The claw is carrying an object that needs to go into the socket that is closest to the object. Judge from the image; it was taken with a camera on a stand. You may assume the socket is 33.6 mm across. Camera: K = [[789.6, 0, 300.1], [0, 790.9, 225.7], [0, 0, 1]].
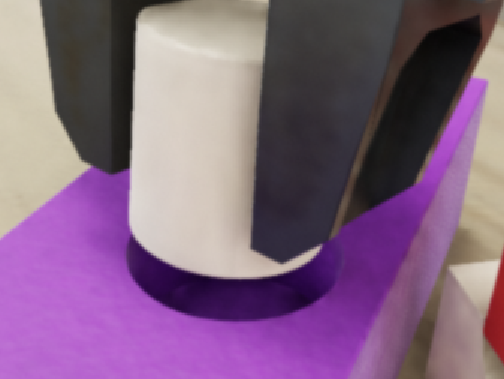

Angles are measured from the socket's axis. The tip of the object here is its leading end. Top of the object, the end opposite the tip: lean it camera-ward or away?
Camera-ward
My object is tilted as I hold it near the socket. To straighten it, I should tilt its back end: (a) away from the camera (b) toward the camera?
b
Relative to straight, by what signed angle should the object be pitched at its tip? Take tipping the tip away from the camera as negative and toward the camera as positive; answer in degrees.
-5°
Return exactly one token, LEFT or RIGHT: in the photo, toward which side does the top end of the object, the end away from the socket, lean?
RIGHT
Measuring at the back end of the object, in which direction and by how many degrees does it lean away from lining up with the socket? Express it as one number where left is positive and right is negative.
-5°
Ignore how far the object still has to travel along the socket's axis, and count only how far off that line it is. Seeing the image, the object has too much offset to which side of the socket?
The left
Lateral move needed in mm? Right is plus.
1.4 mm
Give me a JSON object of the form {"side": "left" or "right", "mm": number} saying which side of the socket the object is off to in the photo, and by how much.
{"side": "left", "mm": 1.4}
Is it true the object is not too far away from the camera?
Yes
